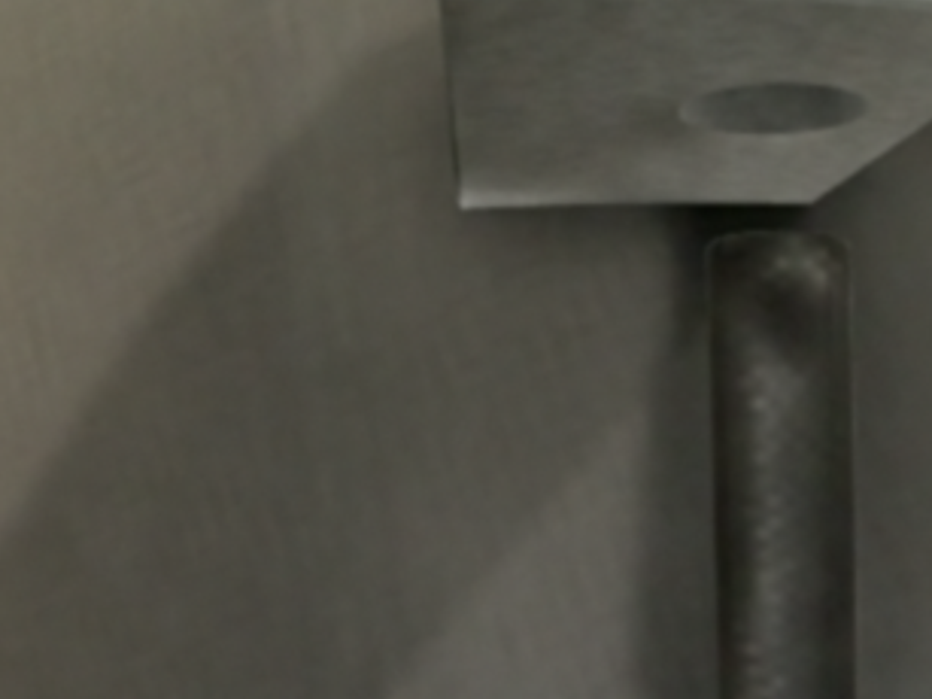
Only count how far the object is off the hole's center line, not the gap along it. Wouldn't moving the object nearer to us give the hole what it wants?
No
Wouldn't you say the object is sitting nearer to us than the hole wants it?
Yes
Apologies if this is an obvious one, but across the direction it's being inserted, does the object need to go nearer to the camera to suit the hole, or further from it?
further
